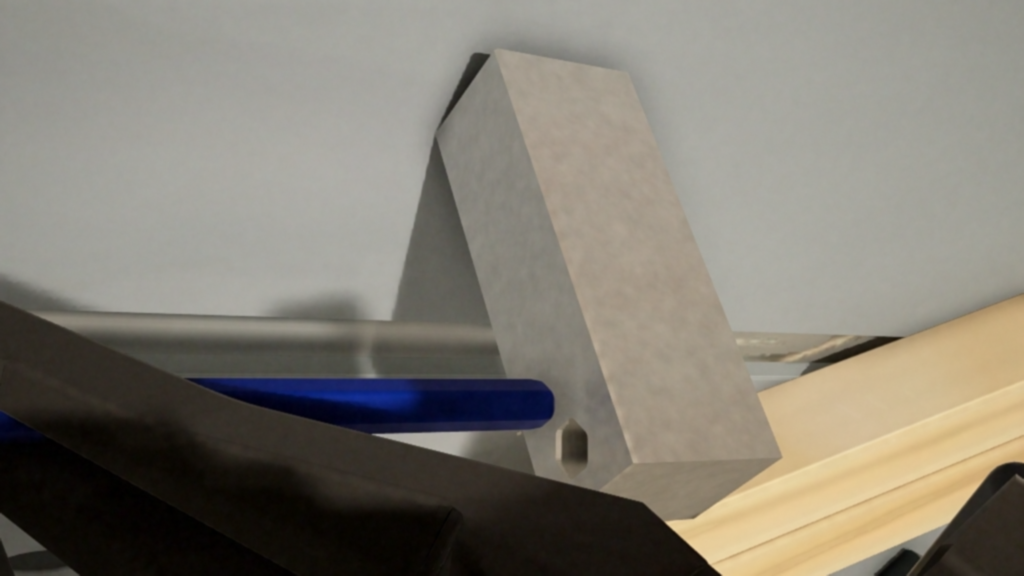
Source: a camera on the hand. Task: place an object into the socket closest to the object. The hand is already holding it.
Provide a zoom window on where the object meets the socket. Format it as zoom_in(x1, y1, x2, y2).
zoom_in(340, 256, 660, 576)
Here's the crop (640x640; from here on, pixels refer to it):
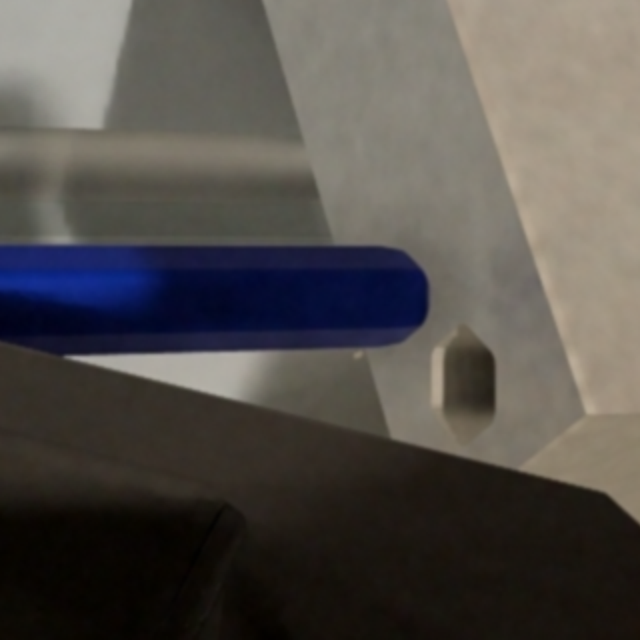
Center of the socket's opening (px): (462, 384)
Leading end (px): (414, 296)
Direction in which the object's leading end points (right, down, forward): [0.82, 0.05, 0.57]
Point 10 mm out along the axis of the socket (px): (338, 388)
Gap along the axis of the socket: 5.0 mm
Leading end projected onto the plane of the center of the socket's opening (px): (475, 295)
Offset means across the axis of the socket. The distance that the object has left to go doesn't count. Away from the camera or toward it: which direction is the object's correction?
Away from the camera.
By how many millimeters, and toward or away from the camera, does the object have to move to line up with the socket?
1.7 mm away from the camera.
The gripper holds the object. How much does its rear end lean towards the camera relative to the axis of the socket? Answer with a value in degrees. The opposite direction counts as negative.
+2
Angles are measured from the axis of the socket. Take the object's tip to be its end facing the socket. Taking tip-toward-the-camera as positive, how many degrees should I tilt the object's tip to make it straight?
2 degrees
